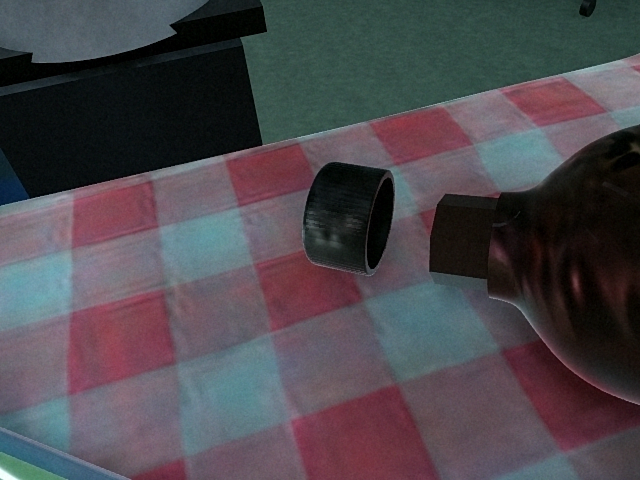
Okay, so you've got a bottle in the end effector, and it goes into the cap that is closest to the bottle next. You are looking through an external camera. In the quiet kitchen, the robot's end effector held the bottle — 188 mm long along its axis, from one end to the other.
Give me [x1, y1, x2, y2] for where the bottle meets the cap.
[280, 80, 640, 440]
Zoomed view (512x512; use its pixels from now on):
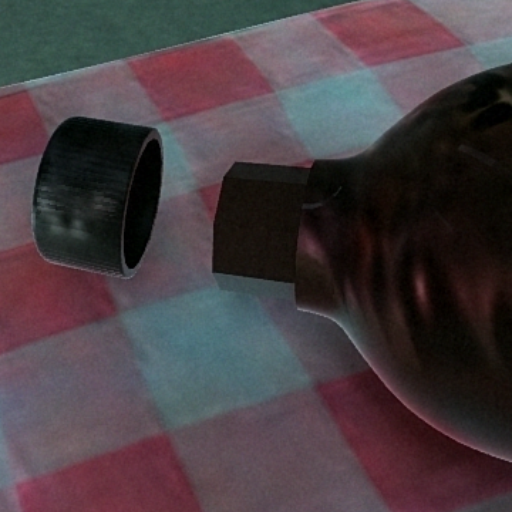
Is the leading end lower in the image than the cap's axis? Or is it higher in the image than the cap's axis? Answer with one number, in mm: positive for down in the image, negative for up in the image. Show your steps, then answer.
Leading end at [227, 225], cap at [143, 204]
Gap along the axis ≈ 15.8 mm
Pushed straight in, it lands at [143, 210]
Its miss has a component of 5.8 px down in the image
Scale that way ≈ 5.35 px/mm
Offset = 5.8 / 5.35 = 1.1 mm
=> +1.1
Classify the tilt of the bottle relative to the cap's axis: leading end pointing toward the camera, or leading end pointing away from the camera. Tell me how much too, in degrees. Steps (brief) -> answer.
If it were straight, the bottle would be seen about 83° from end-on
It's seen about 78° from end-on
Its rear end leans 83 - 78 = 5° toward the camera, so its leading end points away from the camera
=> away, 5°
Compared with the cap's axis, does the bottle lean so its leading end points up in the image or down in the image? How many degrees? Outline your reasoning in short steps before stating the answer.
Leading end at [227, 225]
30 mm back along its center line: [405, 245]
If it were straight, that would be at [402, 258]
The difference has a component of 13.3 px up in the image
At about 5.92 px/mm, that's 13.3 / 5.92 = 2.2 mm
Its rear end leans asin(2.2 / 30) = 4° that way, so its leading end points down in the image
=> down, 4°
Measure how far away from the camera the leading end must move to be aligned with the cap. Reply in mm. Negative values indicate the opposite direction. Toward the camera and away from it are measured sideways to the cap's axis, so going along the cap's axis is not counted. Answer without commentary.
-1.1
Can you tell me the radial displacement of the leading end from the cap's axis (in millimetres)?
1.5 mm
